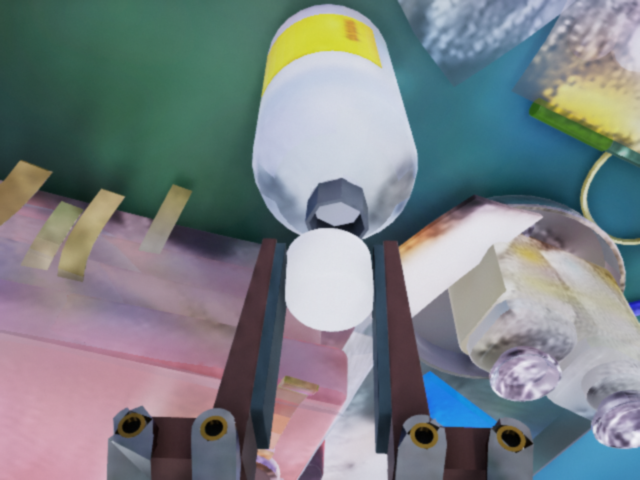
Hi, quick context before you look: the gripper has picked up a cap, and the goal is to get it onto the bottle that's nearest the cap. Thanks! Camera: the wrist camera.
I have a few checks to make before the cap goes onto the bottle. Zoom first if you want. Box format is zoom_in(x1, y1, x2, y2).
zoom_in(220, 130, 420, 330)
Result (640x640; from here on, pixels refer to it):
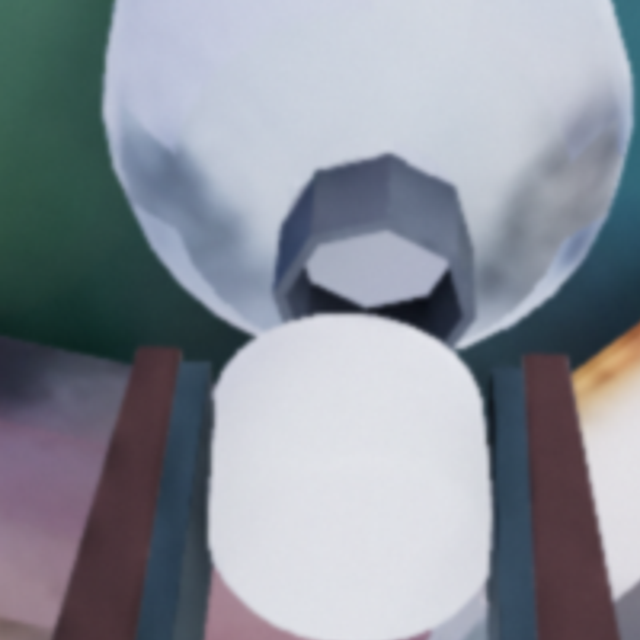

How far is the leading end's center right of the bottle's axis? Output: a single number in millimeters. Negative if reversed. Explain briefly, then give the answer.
Leading end at (347, 417), bottle at (373, 306)
Gap along the axis ≈ 24.8 mm
Pushed straight on, it lands at (354, 284)
Its miss has a component of 19.5 px left
Scale that way ≈ 8.72 px/mm
Offset = 19.5 / 8.72 = 2.2 mm
=> -2.2

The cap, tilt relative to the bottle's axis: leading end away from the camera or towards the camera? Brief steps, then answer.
Leading end at (347, 417)
10 mm back along its center line: (345, 487)
If it were straight, that would be at (344, 480)
The difference has a component of 7.3 px away from the camera
At about 7.78 px/mm, that's 7.3 / 7.78 = 0.9 mm
Its tail end leans asin(0.9 / 10) = 5° that way, so its leading end points towards the camera
=> Towards

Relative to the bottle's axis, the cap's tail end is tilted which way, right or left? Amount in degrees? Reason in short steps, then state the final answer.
Leading end at (347, 417)
10 mm back along its center line: (345, 487)
If it were straight, that would be at (344, 480)
The difference has a component of 1.0 px right
At about 10.12 px/mm, that's 1.0 / 10.12 = 0.1 mm
Its tail end leans asin(0.1 / 10) = 1° that way, so its leading end points left
=> Right, 1 deg

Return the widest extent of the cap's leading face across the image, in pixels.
271 px

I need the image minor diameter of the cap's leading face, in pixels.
197 px

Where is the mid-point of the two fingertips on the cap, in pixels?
(351, 440)

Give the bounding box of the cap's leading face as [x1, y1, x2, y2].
[213, 314, 483, 512]

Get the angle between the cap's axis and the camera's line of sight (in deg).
43 deg

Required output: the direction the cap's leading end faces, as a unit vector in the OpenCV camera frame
[0.04, -0.66, 0.75]

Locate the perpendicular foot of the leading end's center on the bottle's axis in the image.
(368, 441)
